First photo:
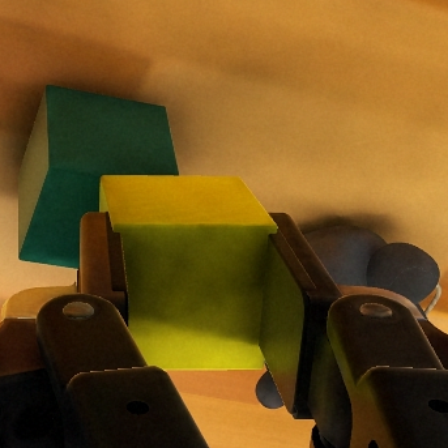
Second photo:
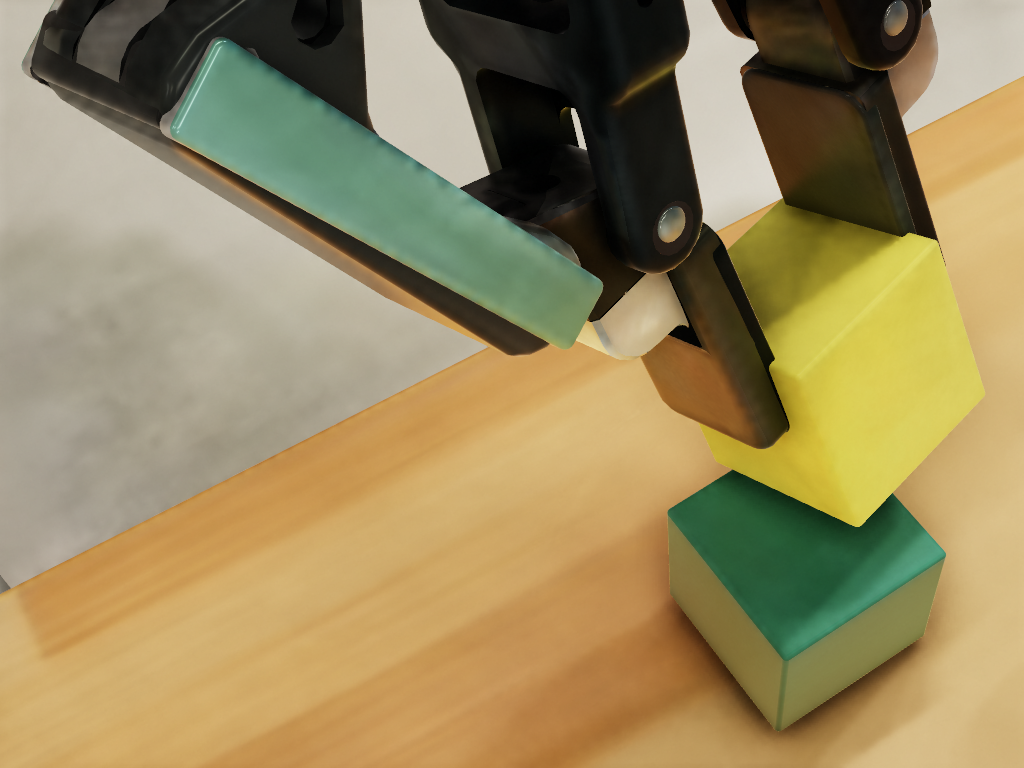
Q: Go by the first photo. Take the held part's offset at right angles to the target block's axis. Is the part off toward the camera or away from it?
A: toward
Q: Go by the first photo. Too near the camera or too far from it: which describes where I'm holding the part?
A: Too near the camera.
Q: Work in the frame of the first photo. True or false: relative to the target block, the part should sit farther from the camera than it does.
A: True
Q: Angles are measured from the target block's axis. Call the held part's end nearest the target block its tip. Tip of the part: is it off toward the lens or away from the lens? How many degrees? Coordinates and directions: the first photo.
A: Away from the lens, 25°
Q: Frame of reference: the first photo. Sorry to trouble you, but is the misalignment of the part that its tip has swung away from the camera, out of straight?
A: Yes
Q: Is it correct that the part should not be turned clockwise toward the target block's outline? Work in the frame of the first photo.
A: No
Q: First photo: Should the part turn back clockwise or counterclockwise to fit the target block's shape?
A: clockwise
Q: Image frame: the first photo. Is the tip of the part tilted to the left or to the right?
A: The tip is tilted to the left.
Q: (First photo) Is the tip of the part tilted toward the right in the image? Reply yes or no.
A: no
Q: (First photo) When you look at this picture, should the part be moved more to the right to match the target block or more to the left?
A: left
